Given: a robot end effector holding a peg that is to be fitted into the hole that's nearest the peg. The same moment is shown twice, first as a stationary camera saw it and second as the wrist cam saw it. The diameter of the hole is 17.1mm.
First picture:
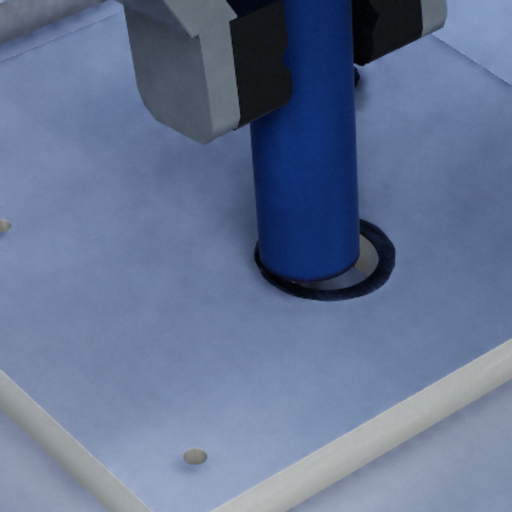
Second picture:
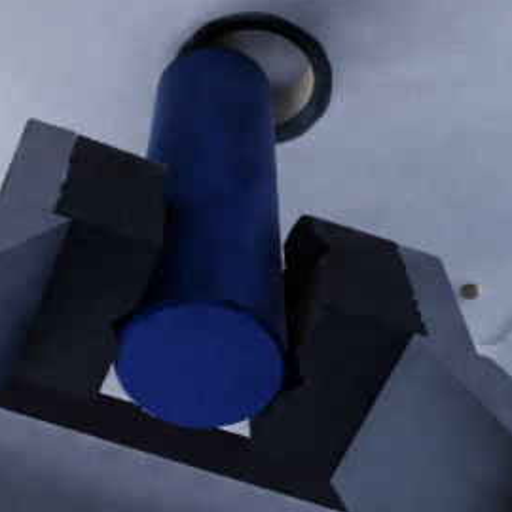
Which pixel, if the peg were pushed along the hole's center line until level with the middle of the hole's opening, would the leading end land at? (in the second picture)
(215, 82)
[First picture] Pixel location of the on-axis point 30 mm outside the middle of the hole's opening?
(330, 96)
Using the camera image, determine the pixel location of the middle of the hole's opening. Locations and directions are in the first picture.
(324, 255)
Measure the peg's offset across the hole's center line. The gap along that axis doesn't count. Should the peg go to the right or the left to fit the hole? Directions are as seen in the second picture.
It should go to the right.
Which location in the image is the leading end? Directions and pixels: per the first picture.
(309, 254)
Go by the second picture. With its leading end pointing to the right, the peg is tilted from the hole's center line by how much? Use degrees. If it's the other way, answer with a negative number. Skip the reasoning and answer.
-1
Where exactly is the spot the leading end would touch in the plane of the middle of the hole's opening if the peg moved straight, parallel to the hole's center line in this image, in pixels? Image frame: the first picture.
(309, 272)
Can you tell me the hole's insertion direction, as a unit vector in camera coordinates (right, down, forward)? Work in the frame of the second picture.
[0.06, -0.50, 0.86]
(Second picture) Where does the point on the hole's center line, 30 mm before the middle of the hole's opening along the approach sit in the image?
(249, 232)
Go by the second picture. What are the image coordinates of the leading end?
(214, 96)
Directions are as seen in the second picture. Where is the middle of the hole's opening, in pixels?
(251, 83)
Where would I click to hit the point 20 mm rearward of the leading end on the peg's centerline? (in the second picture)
(209, 181)
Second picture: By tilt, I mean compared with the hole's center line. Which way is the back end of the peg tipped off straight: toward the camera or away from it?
The back end is tipped toward the camera.
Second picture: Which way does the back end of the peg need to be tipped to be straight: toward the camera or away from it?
The back end needs to be tipped away from the camera.
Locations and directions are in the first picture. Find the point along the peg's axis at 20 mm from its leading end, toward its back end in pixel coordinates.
(303, 145)
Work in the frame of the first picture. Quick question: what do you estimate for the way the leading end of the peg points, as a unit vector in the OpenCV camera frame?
[0.05, 0.74, 0.67]
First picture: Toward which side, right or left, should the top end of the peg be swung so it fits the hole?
right
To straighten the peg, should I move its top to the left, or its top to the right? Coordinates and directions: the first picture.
Top to the right
